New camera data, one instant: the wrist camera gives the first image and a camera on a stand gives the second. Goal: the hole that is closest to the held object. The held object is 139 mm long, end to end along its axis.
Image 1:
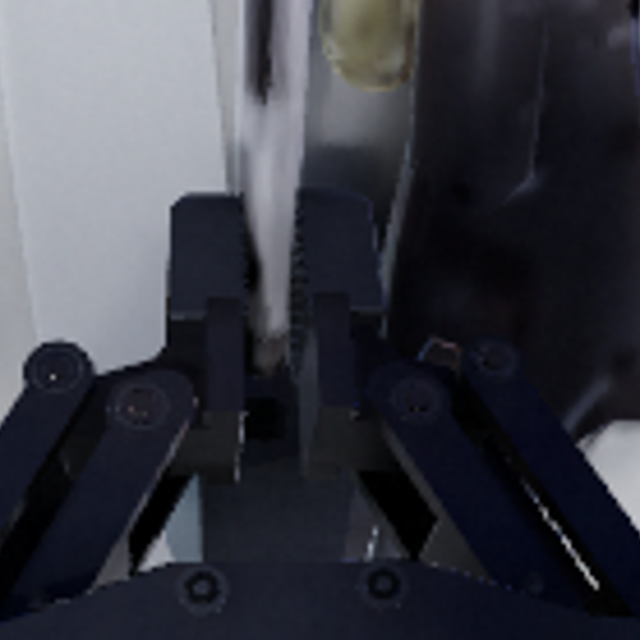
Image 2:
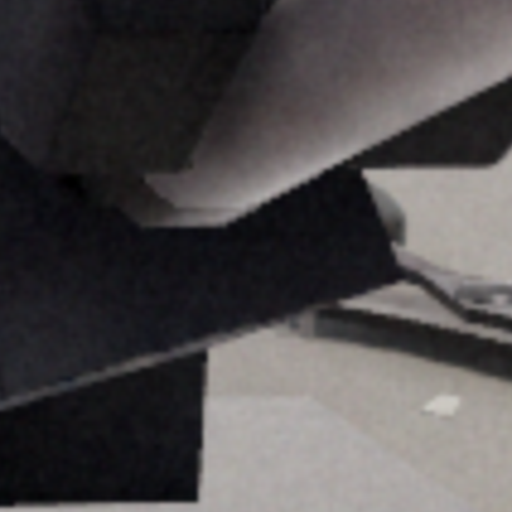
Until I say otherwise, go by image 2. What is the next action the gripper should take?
Move the held object 3 mm toward the top of the picture. Then push it straight in.
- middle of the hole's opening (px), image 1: (261, 418)
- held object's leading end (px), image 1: (260, 363)
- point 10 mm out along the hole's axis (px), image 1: (263, 366)
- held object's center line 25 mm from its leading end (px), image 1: (266, 215)
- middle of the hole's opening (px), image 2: (124, 137)
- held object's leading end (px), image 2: (169, 166)
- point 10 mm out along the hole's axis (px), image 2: (173, 102)
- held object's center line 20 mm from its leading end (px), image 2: (287, 93)
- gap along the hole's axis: 8 mm
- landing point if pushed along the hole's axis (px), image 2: (132, 190)
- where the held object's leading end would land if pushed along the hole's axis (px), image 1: (258, 402)
